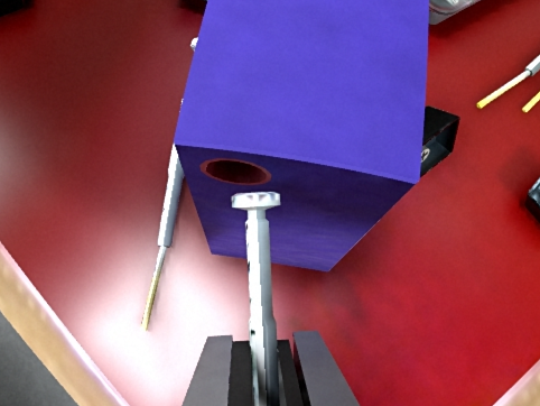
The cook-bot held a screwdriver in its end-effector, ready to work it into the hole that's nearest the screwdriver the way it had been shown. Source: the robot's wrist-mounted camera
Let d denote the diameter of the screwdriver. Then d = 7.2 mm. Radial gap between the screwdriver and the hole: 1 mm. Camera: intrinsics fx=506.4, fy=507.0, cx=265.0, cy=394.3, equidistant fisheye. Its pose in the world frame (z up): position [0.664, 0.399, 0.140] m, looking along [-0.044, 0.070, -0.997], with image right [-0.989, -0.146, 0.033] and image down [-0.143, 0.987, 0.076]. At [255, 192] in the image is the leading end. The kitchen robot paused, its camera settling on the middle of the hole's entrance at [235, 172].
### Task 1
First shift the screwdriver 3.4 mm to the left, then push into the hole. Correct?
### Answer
Not yet. Tilt the screwdriver's back end 12 degrees to the left and 18 degrees toward the viewer, pivoting on its leading end. Then make that move, and slide it straight in.

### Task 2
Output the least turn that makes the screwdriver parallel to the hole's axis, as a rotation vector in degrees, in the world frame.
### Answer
[18, 0, -11]

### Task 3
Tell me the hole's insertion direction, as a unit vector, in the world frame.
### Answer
[0.00, -1.00, 0.00]

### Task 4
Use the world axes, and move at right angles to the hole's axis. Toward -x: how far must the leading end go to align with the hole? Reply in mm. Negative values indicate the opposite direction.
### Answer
-3.4

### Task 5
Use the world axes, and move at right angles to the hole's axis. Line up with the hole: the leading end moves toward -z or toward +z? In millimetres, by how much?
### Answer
+z, 0.2 mm

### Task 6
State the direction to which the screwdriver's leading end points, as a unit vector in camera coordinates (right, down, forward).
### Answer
[-0.04, -0.92, -0.39]

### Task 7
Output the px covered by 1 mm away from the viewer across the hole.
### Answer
2.3

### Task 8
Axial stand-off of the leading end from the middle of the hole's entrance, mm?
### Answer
2.7 mm

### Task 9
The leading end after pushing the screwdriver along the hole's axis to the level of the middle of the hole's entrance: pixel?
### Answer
[258, 176]
